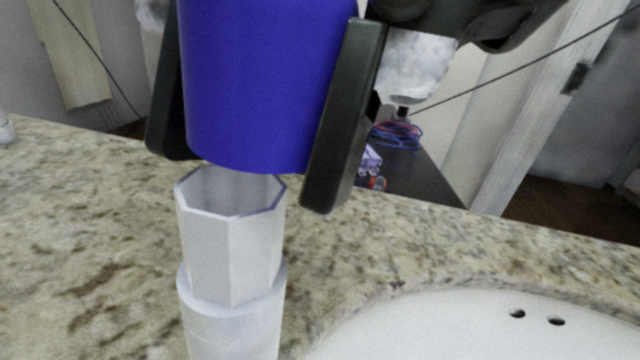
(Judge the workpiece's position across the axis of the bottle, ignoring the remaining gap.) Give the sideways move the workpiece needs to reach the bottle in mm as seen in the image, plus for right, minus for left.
-8.0 mm
